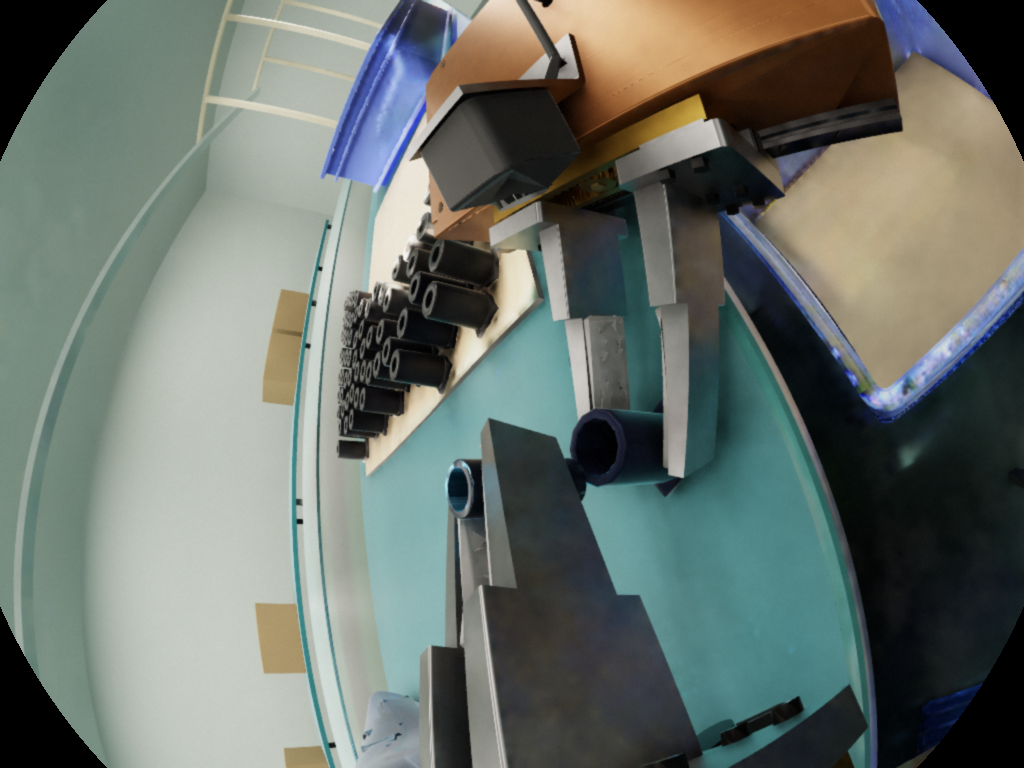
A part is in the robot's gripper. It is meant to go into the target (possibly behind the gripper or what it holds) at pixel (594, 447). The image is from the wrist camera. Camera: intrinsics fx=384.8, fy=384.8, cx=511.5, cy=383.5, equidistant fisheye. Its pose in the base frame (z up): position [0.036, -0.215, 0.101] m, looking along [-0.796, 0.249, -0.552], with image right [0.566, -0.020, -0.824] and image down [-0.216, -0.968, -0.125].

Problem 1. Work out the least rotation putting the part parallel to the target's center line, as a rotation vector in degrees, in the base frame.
[-1, -1, 0]
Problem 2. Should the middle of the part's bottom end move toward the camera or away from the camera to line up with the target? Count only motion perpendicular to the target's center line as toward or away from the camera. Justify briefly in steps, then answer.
Leading end at (569, 483), target at (594, 447)
Gap along the axis ≈ 1.1 mm
Pushed straight in, it lands at (573, 482)
Its miss has a component of 22.1 px away from the camera
Scale that way ≈ 2.89 px/mm
Offset = 22.1 / 2.89 = 7.6 mm
Answer: toward
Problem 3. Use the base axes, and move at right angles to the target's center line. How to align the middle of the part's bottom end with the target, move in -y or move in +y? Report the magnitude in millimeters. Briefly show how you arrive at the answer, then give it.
Move down in the image ≈ -8.6 mm, along [-0.05, -1.00, 0.00]
Move away from the camera ≈ -7.7 mm, along [-1.00, 0.05, 0.00]
y: -8.6 × -1.0 + -7.7 × 0.05 = 8.2 mm
Answer: +y, 8.2 mm
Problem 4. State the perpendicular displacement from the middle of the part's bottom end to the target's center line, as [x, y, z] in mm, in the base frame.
[8.1, 8.3, 0.0]
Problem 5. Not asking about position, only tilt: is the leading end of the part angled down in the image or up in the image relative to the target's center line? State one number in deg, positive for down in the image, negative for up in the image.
-1
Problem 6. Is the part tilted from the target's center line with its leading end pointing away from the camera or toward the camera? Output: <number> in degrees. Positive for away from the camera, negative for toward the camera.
1
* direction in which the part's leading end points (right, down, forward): [0.82, 0.11, 0.56]
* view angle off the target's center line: 43°
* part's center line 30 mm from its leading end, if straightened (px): (461, 486)
